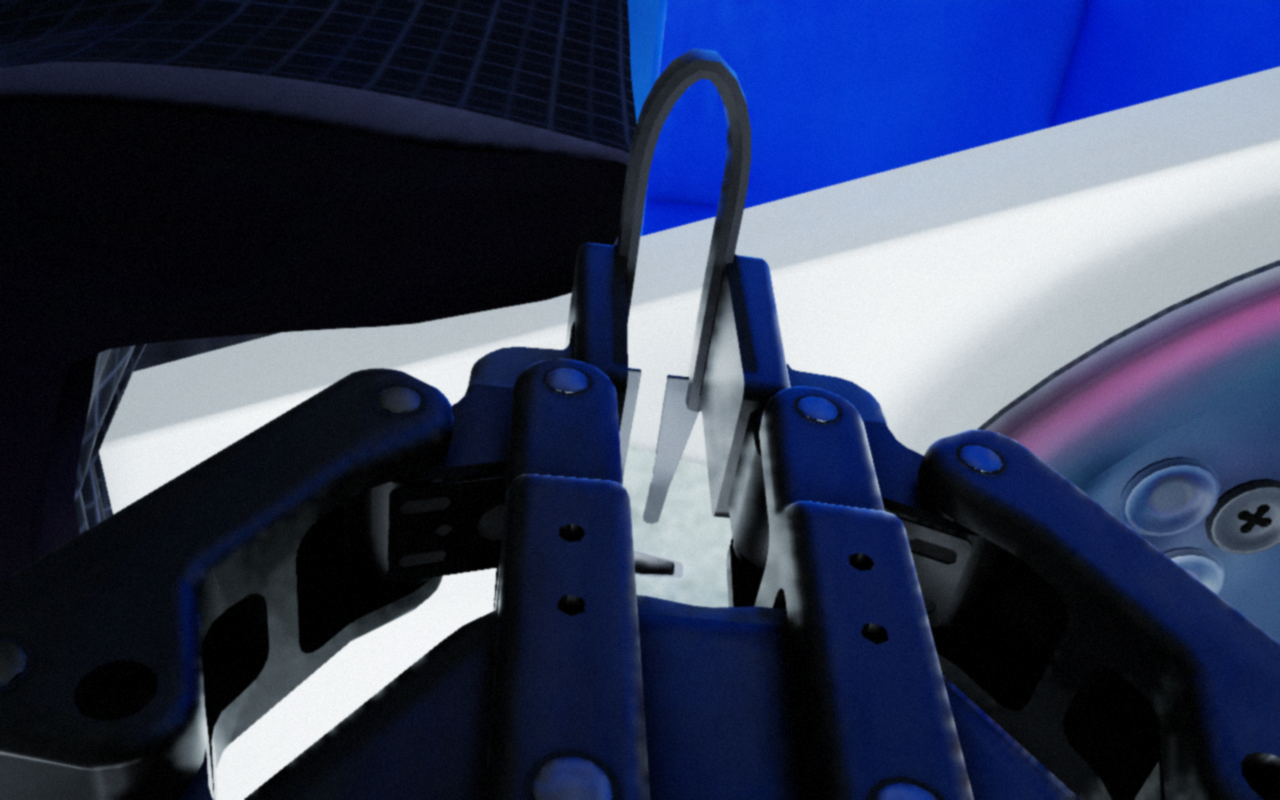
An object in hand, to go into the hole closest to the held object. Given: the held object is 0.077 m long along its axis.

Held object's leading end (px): [630, 519]
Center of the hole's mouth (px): [626, 560]
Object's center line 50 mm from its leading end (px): [676, 241]
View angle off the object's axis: 55°
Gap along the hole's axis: 10.3 mm
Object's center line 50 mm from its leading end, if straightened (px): [715, 259]
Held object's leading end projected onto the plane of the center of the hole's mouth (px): [616, 563]
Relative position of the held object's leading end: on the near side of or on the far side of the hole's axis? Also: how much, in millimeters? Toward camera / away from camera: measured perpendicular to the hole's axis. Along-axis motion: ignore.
Near side, 1.7 mm
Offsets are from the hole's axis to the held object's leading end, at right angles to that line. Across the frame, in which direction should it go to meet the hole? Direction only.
right
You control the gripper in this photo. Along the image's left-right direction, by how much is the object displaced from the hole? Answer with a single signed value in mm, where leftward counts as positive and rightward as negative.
+1.6 mm
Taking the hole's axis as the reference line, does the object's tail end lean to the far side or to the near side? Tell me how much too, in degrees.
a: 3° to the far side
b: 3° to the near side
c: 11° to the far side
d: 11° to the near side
a
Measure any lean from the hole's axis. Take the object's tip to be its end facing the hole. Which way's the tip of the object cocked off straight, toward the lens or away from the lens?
Toward
